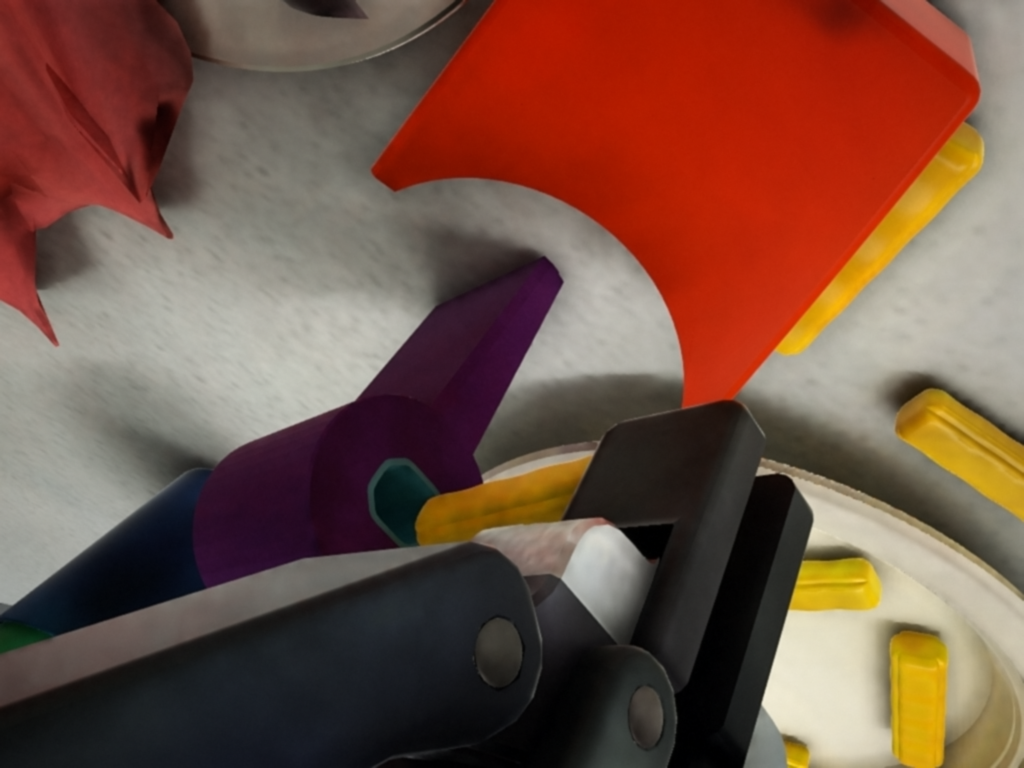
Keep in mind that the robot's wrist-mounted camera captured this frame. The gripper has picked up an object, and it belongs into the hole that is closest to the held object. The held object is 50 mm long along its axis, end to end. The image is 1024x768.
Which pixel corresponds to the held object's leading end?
[436, 536]

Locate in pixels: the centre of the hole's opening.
[406, 504]

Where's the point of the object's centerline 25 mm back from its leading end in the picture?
[555, 508]

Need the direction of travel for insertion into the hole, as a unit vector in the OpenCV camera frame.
[-0.71, 0.25, 0.66]

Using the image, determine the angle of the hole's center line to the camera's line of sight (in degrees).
40°

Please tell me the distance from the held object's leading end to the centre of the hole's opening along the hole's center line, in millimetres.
6 mm

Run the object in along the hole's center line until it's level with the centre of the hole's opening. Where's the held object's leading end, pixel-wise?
[413, 541]

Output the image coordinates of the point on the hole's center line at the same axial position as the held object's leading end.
[429, 498]

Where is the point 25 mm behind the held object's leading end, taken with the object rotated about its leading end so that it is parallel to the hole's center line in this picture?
[547, 514]

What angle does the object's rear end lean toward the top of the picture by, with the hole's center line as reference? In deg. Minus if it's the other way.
1

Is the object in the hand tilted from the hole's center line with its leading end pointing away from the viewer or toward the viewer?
toward

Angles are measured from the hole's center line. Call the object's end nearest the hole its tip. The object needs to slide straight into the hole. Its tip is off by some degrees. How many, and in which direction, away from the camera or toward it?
5 degrees, toward the camera.

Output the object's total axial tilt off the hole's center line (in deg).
5°
